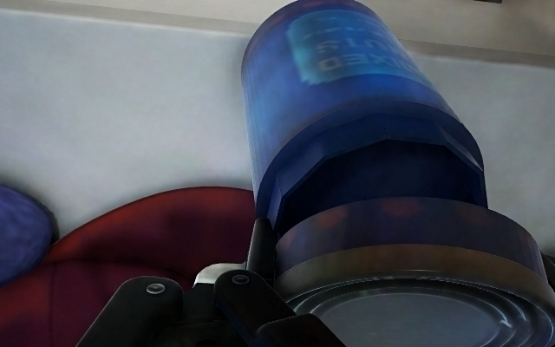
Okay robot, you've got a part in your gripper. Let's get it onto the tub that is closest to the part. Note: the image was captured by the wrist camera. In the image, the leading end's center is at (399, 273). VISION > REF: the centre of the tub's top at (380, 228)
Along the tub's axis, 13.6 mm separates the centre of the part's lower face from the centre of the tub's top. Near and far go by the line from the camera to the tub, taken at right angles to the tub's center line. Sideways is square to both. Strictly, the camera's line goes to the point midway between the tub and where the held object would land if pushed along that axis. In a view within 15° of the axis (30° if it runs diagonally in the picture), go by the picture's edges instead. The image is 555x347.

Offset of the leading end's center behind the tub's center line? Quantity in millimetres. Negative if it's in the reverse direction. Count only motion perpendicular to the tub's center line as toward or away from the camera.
5.4

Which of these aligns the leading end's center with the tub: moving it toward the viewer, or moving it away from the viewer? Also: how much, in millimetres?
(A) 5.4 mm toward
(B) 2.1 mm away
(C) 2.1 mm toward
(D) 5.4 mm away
A

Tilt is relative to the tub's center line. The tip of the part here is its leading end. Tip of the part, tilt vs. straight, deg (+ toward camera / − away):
9°

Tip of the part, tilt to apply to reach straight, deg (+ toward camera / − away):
-9°

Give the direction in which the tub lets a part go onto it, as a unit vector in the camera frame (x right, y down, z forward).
[-0.11, -0.59, 0.80]

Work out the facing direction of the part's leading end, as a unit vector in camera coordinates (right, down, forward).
[0.09, -0.78, 0.62]

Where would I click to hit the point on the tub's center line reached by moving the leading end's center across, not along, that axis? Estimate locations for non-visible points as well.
(393, 261)

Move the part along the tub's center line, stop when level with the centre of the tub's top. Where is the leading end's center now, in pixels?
(385, 239)

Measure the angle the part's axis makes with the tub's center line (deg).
19
